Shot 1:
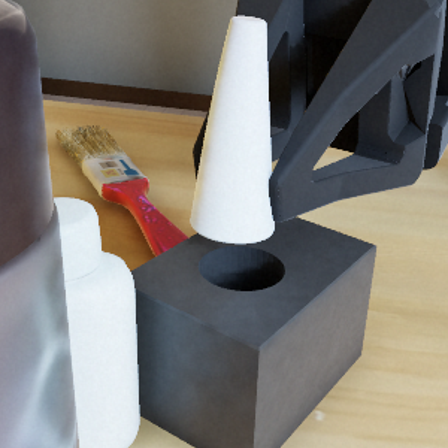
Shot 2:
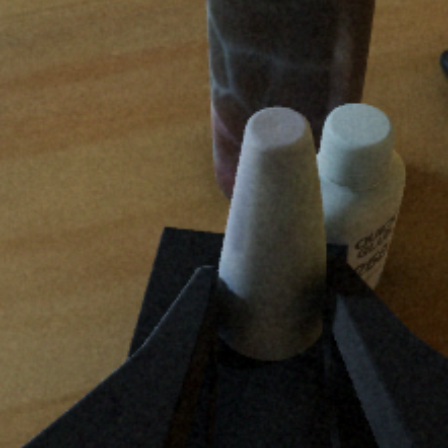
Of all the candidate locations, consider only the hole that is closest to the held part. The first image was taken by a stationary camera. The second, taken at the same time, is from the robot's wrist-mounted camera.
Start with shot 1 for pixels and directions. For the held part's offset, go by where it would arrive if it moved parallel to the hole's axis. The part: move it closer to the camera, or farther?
Closer

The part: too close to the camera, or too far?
Too far

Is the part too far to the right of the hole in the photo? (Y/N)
N

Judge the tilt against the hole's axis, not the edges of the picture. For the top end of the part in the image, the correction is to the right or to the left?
left

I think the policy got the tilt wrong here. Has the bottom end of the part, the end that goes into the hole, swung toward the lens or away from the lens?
toward

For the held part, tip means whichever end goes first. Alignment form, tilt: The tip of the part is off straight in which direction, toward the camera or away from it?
The tip is off straight by 4° toward the camera.

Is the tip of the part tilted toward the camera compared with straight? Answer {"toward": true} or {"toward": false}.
{"toward": true}
